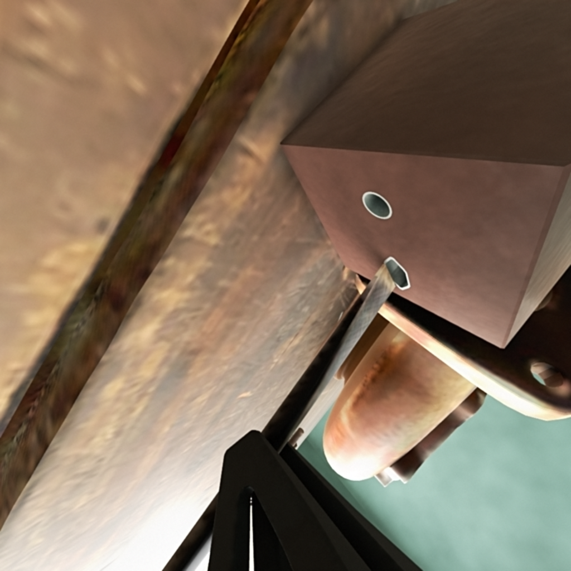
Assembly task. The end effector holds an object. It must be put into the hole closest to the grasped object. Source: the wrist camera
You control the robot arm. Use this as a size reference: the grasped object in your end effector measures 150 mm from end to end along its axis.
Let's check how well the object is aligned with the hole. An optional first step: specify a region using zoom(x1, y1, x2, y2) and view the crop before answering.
zoom(230, 190, 420, 380)
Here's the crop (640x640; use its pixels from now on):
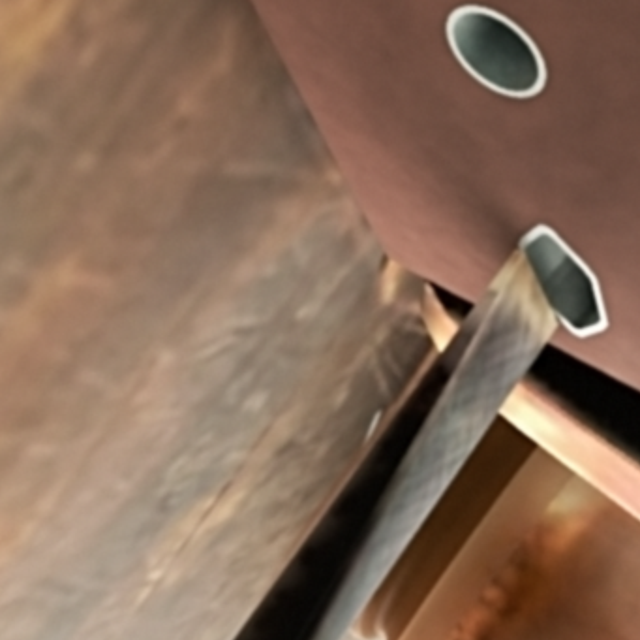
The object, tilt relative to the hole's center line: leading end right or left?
left
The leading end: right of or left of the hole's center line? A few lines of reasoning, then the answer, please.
Leading end at (538, 288), hole at (562, 285)
Gap along the axis ≈ 0.9 mm
Pushed straight in, it lands at (543, 283)
Its miss has a component of 16.1 px left
Scale that way ≈ 9.32 px/mm
Offset = 16.1 / 9.32 = 1.7 mm
So: left
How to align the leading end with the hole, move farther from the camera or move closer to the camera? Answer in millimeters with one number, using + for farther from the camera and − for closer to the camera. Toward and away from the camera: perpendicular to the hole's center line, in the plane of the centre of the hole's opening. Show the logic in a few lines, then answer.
Leading end at (538, 288), hole at (562, 285)
Gap along the axis ≈ 0.9 mm
Pushed straight in, it lands at (543, 283)
Its miss has a component of 10.1 px farther from the camera
Scale that way ≈ 3.54 px/mm
Offset = 10.1 / 3.54 = 2.9 mm
So: -2.9
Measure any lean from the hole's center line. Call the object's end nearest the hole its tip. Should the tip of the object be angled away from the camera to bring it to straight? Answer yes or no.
yes
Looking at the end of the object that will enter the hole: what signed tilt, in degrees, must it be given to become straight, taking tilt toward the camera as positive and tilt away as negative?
-2°
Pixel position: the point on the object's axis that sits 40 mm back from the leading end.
(332, 577)
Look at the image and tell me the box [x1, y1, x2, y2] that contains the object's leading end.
[513, 247, 560, 326]
